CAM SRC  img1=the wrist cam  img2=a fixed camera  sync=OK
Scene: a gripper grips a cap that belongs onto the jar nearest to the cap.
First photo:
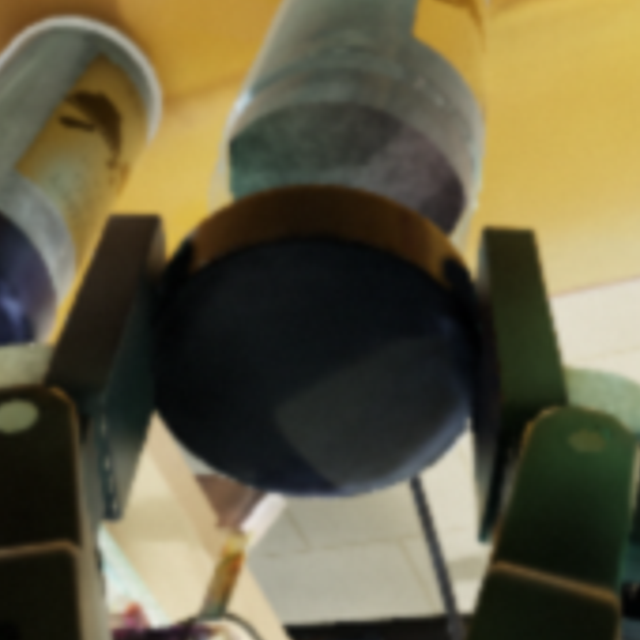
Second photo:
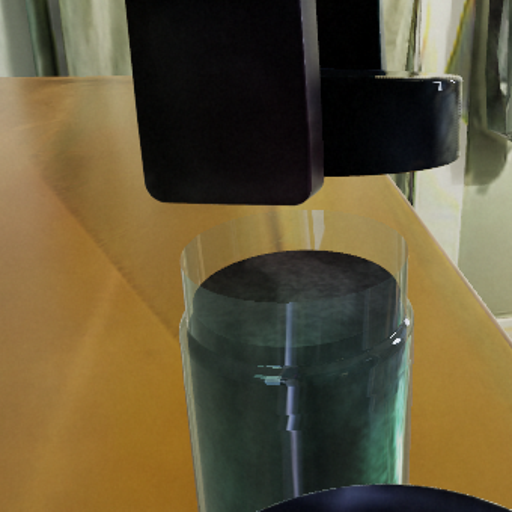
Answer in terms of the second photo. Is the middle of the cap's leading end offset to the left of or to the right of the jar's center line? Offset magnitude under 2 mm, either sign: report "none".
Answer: right
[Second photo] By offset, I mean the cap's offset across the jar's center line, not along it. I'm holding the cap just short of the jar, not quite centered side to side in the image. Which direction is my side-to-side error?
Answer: Rightward.
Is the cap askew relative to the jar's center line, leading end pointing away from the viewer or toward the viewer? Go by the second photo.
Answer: toward
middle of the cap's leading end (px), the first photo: (317, 322)
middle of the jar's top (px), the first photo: (344, 189)
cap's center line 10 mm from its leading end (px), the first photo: (314, 369)
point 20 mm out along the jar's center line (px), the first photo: (325, 264)
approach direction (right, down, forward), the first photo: [0.22, -0.64, 0.74]
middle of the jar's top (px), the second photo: (299, 291)
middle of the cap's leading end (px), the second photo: (324, 152)
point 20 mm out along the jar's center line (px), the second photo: (295, 185)
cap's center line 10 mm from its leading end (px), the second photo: (324, 90)
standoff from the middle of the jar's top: 26.2 mm
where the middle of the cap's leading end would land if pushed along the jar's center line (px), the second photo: (327, 294)
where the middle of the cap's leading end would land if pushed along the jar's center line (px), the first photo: (343, 217)
